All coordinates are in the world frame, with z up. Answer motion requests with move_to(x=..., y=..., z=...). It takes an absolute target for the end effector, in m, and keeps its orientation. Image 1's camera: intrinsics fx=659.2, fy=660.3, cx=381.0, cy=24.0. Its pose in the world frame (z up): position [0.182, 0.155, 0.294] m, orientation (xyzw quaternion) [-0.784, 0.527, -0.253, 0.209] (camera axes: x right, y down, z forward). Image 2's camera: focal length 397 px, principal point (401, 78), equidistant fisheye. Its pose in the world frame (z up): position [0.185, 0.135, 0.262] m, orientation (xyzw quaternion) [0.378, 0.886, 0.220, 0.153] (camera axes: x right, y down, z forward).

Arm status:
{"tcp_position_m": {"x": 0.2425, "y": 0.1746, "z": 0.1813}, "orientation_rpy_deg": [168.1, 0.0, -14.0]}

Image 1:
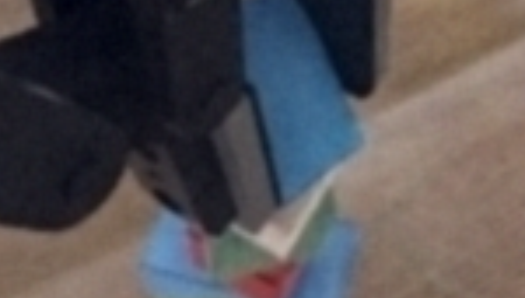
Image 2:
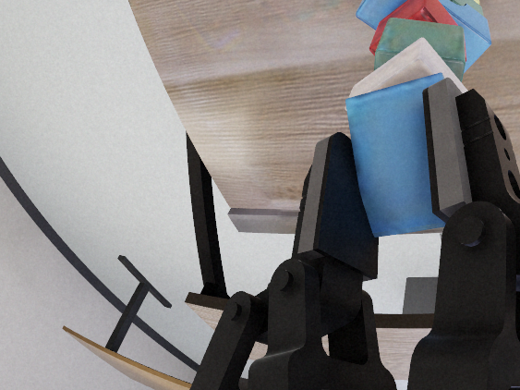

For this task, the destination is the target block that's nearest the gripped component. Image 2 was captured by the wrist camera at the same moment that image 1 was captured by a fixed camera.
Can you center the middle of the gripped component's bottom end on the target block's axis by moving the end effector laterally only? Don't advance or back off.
move_to(x=0.2428, y=0.1746, z=0.1813)
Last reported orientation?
[168.1, 0.0, -14.0]
